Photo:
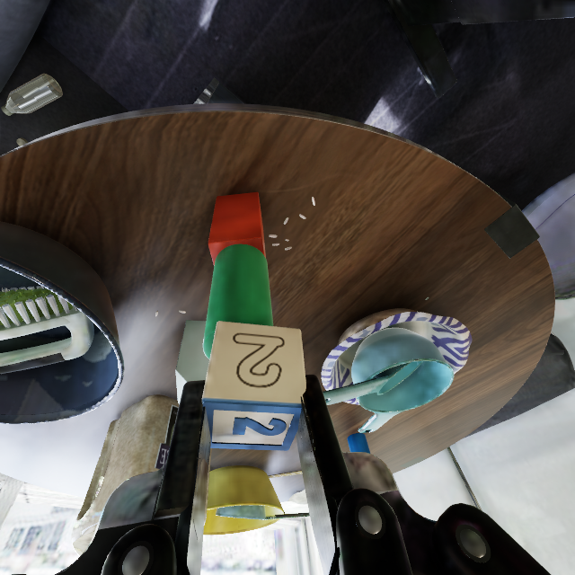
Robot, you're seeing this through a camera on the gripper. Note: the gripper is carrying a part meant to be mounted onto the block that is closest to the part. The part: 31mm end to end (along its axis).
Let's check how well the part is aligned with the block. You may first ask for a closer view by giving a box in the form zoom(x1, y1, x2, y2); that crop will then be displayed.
zoom(140, 260, 350, 470)
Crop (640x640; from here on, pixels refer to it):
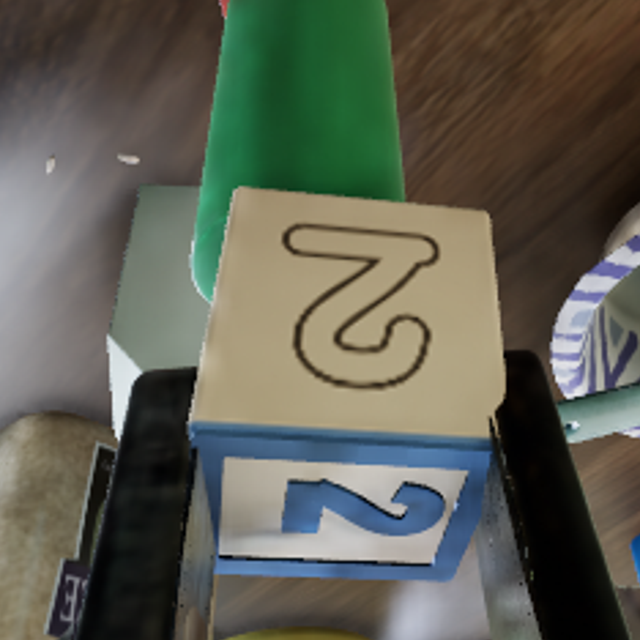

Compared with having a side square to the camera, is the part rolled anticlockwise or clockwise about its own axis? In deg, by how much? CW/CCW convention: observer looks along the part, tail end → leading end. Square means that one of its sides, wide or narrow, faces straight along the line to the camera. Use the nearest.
4.7° clockwise

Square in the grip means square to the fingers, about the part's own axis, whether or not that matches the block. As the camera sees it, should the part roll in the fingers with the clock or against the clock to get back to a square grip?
against the clock

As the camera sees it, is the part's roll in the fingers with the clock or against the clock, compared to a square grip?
with the clock

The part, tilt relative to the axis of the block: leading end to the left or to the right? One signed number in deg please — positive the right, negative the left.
+3.8

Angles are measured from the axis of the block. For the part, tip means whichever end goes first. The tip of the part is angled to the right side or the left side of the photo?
It is angled to the right side.

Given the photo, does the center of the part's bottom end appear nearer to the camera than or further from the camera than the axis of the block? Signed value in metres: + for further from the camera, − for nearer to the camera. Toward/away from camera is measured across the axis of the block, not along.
-0.0026

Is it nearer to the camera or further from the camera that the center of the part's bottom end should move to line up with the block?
Further

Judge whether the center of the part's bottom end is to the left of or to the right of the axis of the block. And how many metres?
0.0062 m right

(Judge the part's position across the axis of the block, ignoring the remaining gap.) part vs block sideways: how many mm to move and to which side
6.2 mm, left

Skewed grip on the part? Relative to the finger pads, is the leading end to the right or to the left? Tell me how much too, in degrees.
5.1° right

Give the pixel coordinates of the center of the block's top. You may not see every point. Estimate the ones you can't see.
(302, 275)

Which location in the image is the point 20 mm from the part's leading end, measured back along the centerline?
(342, 418)

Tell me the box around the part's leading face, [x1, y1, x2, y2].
[226, 181, 490, 351]

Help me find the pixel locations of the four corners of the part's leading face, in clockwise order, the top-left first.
(234, 181), (490, 207), (445, 351), (226, 335)

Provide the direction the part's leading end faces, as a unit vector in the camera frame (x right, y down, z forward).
[-0.04, -0.64, 0.77]

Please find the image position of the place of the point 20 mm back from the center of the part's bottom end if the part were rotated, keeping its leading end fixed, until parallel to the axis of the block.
(354, 418)

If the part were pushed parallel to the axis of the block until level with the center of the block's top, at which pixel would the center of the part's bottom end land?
(349, 261)
